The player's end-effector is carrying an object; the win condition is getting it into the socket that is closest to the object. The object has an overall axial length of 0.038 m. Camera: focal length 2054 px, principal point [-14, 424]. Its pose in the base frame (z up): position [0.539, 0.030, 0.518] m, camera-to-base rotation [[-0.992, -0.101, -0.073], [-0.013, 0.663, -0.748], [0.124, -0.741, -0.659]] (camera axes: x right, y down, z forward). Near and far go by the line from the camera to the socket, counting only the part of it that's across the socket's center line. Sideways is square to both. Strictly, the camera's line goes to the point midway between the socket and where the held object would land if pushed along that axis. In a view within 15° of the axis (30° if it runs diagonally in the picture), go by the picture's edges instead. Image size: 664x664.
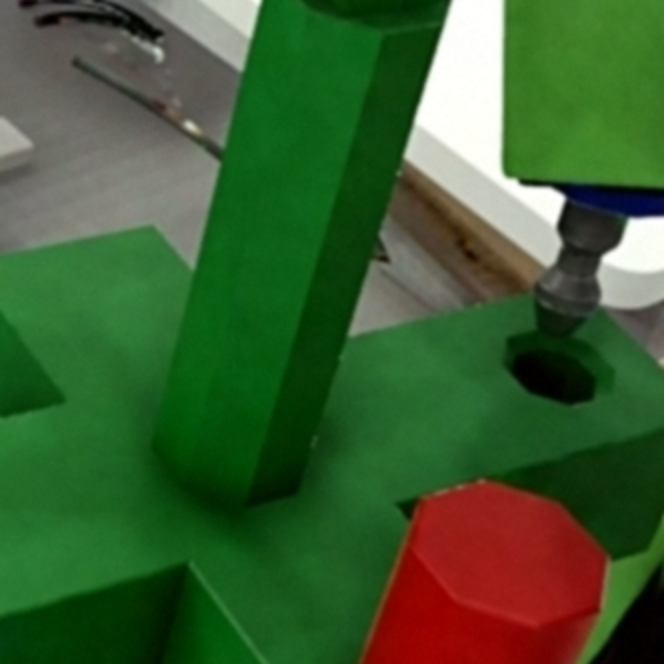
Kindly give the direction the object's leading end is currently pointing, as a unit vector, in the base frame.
[0.06, 0.22, -0.97]
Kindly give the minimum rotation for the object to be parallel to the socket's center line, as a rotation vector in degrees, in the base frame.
[-13, 4, 0]
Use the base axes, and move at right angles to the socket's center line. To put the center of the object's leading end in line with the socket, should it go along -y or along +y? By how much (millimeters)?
+y, 2.5 mm
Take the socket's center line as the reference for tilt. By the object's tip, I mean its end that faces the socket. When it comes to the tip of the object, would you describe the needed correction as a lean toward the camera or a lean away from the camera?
Away
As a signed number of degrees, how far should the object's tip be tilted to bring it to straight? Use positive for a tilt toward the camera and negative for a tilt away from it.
-13°
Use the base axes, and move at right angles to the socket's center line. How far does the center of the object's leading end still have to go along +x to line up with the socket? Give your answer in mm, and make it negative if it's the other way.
-0.9
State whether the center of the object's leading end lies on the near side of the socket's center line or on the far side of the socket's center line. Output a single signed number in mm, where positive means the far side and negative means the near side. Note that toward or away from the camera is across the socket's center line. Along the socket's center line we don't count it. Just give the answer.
+1.9
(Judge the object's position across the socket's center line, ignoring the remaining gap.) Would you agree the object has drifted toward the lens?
No
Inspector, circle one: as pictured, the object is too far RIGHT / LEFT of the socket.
Left
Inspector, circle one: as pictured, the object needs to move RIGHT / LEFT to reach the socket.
Right
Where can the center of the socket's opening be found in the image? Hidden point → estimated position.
[558, 366]
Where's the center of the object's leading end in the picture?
[552, 332]
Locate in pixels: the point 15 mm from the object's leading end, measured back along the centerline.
[598, 205]
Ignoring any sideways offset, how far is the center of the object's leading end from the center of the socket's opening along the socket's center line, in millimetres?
2.6 mm
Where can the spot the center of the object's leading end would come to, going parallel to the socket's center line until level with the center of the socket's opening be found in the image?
[545, 351]
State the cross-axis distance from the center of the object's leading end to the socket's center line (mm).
2.6 mm
